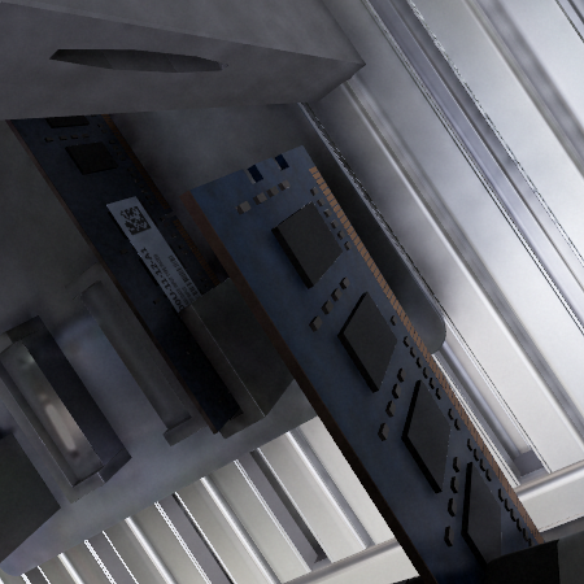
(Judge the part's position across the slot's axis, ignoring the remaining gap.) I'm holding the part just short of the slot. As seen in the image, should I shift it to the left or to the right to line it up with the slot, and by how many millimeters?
To the left, 3 mm

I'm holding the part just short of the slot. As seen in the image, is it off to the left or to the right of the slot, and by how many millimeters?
To the right, 3 mm

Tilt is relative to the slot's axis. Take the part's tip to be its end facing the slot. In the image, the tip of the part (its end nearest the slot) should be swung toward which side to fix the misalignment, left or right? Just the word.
left

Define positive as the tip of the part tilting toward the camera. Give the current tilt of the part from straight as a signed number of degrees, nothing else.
5
